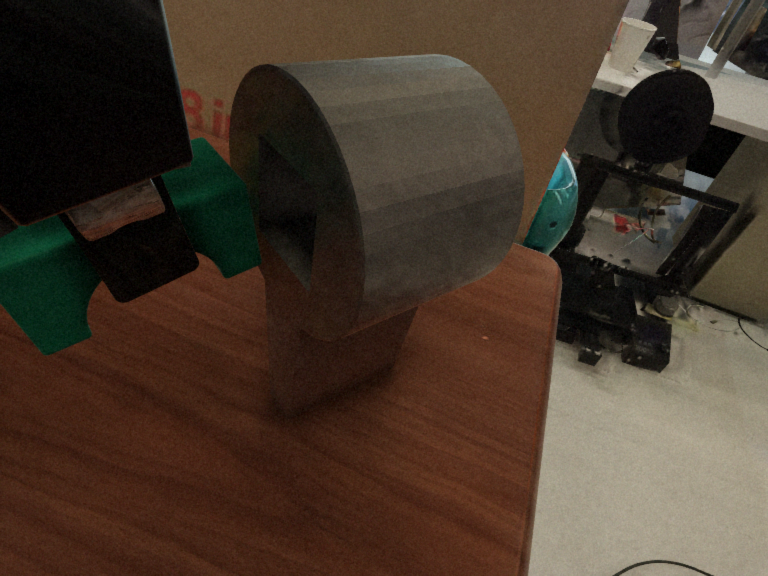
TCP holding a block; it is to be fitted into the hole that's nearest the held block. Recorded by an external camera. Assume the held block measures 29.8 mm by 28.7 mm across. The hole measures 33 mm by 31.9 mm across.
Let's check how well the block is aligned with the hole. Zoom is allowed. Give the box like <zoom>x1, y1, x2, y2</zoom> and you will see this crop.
<zoom>0, 40, 460, 500</zoom>
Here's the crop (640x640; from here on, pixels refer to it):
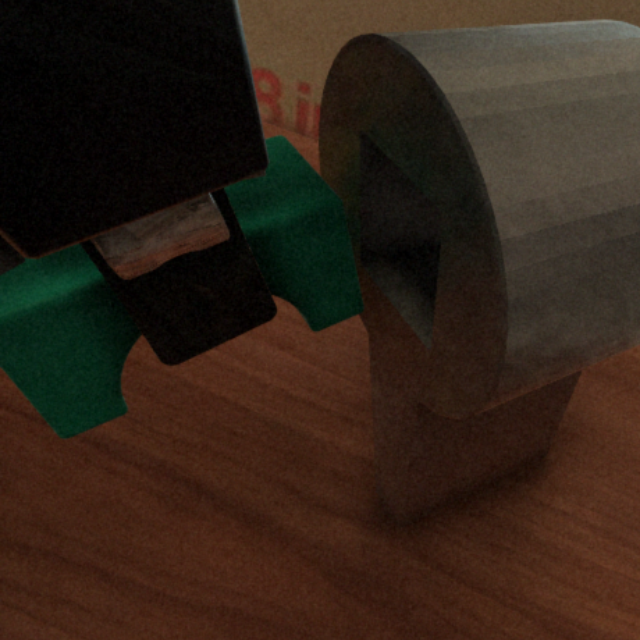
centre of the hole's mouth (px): [395, 242]
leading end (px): [326, 224]
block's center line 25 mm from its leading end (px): [207, 266]
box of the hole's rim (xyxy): [359, 127, 443, 352]
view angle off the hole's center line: 67°
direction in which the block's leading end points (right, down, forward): [0.80, -0.41, 0.43]
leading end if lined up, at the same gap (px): [365, 249]
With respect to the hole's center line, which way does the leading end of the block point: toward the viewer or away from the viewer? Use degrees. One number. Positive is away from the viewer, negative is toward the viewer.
-5
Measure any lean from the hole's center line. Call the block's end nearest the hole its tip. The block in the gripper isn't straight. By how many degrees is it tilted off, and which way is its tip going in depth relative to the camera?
5°, tip toward the camera
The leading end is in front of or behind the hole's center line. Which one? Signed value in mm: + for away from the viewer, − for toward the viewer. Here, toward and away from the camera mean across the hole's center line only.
19
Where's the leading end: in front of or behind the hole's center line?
behind
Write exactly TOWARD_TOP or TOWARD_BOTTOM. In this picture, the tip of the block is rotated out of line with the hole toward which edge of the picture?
TOWARD_TOP
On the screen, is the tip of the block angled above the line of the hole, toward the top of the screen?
Yes
